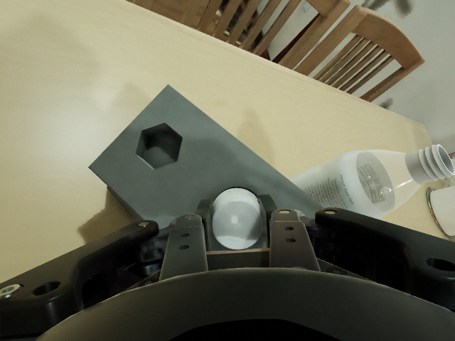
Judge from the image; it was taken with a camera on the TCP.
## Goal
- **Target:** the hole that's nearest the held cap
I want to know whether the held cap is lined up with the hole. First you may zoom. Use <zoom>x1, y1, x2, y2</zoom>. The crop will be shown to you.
<zoom>190, 180, 300, 290</zoom>
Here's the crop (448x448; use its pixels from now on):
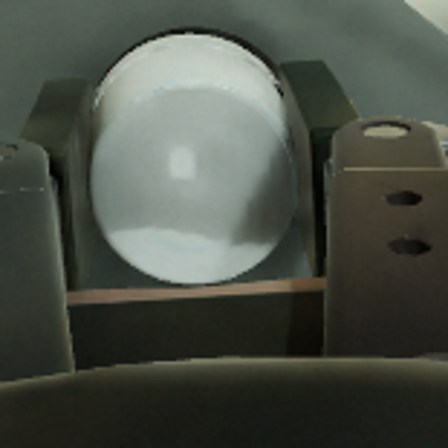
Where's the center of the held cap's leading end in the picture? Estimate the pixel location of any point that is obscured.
(190, 134)
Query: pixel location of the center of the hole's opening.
(193, 135)
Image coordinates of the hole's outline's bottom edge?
(194, 249)
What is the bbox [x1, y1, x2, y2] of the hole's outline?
[84, 27, 303, 249]
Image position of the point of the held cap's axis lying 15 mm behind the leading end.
(192, 165)
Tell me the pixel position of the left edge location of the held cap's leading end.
(87, 135)
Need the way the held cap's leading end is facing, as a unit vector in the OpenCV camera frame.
[0.02, -0.12, 0.99]
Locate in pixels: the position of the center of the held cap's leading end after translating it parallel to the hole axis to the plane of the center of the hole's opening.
(190, 135)
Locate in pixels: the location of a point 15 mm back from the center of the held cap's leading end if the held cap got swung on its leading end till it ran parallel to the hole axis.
(188, 131)
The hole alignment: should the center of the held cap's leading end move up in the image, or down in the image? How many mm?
0 mm
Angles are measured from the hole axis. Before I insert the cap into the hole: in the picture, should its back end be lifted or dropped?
Lifted
